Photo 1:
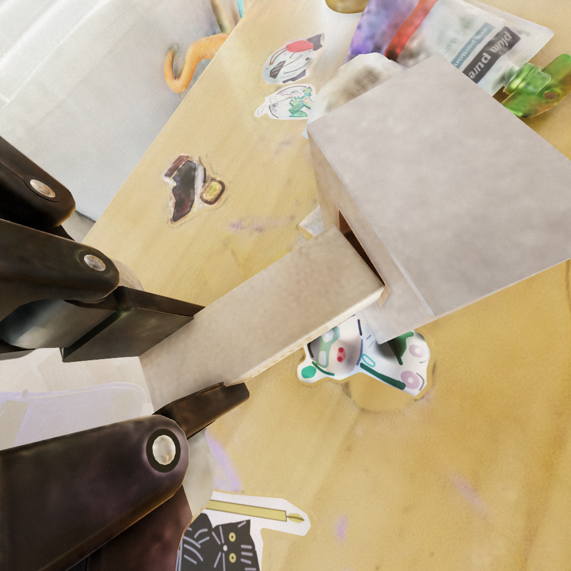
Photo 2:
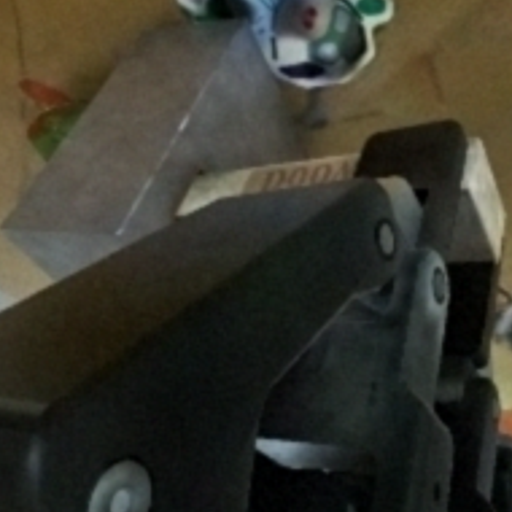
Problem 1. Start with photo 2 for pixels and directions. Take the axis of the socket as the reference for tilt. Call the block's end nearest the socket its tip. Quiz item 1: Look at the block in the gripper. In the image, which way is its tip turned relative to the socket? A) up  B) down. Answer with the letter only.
B
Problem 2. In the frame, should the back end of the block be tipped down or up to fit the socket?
down
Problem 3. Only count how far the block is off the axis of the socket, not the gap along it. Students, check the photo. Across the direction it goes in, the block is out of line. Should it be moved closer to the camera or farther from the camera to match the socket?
Farther
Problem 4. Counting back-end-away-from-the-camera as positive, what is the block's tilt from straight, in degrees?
-5 degrees
